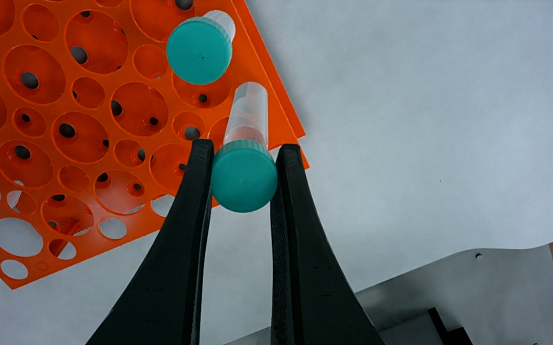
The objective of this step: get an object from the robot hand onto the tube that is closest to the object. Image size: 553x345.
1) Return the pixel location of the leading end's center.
x=242, y=171
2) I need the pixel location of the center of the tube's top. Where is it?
x=245, y=144
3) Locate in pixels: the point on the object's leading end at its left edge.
x=209, y=167
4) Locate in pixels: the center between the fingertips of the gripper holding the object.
x=245, y=152
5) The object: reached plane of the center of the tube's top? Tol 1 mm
no
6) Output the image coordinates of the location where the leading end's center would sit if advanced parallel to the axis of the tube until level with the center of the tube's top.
x=246, y=145
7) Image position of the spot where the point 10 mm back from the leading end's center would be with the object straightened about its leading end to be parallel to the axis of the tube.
x=240, y=185
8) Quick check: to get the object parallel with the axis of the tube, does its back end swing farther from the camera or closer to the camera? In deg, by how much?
9.4 degrees farther
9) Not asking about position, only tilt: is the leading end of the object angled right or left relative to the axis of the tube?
left
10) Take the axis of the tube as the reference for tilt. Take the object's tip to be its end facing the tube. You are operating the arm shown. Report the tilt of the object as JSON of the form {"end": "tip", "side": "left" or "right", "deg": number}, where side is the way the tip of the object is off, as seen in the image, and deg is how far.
{"end": "tip", "side": "left", "deg": 3.9}
